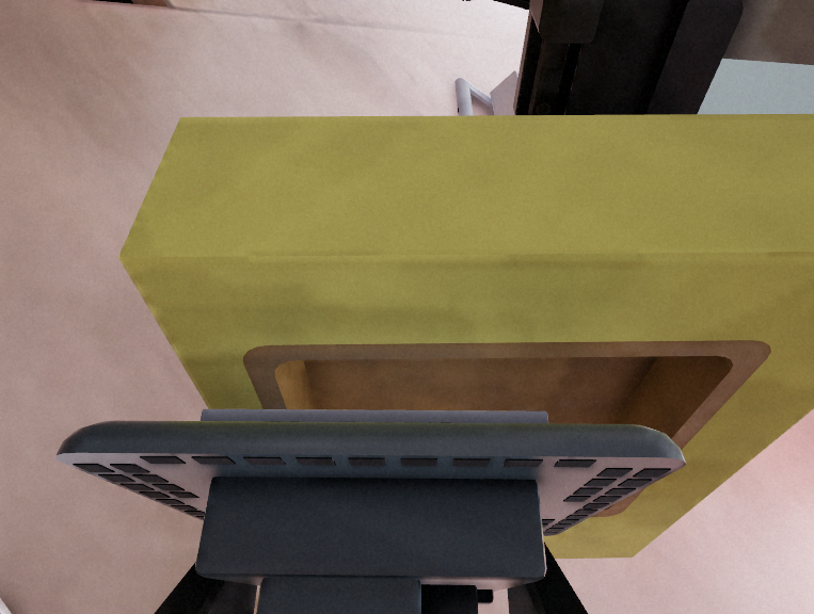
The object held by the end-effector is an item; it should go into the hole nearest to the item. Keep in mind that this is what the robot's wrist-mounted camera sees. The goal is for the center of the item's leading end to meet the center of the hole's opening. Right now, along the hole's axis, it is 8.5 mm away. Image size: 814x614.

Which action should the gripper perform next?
Swing the item's rear end 2.0 degrees right and 9.4 degrees to the near side, pivoting on its leading end. Shift the item 20.7 mm right and 19.1 mm to the far side. Then guide it straight in.

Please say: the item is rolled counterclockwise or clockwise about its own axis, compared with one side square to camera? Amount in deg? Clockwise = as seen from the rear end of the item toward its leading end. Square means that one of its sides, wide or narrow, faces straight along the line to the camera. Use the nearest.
Counterclockwise, 3.4 degrees

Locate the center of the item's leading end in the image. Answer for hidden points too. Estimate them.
[385, 460]

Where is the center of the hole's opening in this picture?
[482, 455]

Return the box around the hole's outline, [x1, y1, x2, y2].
[269, 355, 743, 515]

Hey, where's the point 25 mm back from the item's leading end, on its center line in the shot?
[380, 605]

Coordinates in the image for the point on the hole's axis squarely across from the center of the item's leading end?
[485, 491]

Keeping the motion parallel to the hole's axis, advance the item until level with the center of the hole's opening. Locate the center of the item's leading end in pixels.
[385, 421]
